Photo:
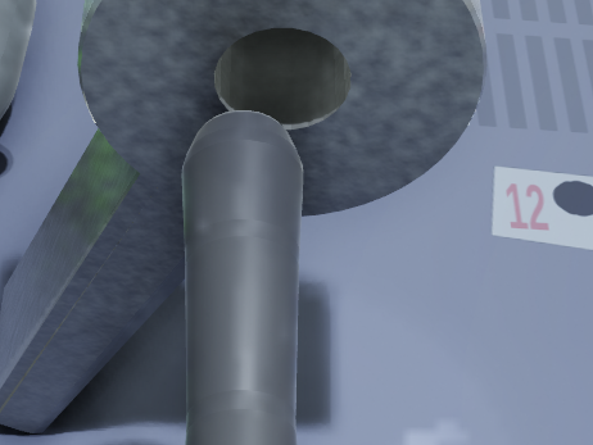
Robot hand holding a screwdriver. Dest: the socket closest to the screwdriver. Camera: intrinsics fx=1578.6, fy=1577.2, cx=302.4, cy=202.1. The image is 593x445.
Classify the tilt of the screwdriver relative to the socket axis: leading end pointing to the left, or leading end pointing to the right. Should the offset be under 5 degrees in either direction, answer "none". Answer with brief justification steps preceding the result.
Leading end at [243, 129]
20 mm back along its center line: [241, 345]
If it were straight, that would be at [238, 328]
The difference has a component of 3.0 px to the right
At about 14.31 px/mm, that's 3.0 / 14.31 = 0.2 mm
Its tail end leans asin(0.2 / 20) = 1° that way, so its leading end points to the left
So: none
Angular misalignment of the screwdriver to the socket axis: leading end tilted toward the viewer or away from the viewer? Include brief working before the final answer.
Leading end at [243, 129]
20 mm back along its center line: [241, 345]
If it were straight, that would be at [238, 328]
The difference has a component of 18.0 px away from the viewer
At about 8.98 px/mm, that's 18.0 / 8.98 = 2.0 mm
Its tail end leans asin(2.0 / 20) = 6° that way, so its leading end points toward the viewer
So: Toward
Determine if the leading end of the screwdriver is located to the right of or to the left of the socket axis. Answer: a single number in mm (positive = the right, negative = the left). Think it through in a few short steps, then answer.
Leading end at [243, 129], socket at [282, 80]
Gap along the axis ≈ 2.5 mm
Pushed straight in, it lands at [243, 107]
Its miss has a component of 38.8 px to the left
Scale that way ≈ 12.72 px/mm
Offset = 38.8 / 12.72 = 3.1 mm
So: -3.1
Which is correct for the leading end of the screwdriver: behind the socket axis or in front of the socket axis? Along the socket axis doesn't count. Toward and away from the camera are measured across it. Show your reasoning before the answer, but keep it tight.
Leading end at [243, 129], socket at [282, 80]
Gap along the axis ≈ 2.5 mm
Pushed straight in, it lands at [243, 107]
Its miss has a component of 27.4 px away from the viewer
Scale that way ≈ 9.4 px/mm
Offset = 27.4 / 9.4 = 2.9 mm
So: Behind
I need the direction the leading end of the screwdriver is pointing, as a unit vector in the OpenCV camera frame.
[-0.02, -0.79, 0.61]
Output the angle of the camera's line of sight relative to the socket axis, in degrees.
42
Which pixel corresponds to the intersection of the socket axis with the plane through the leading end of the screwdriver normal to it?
[282, 102]
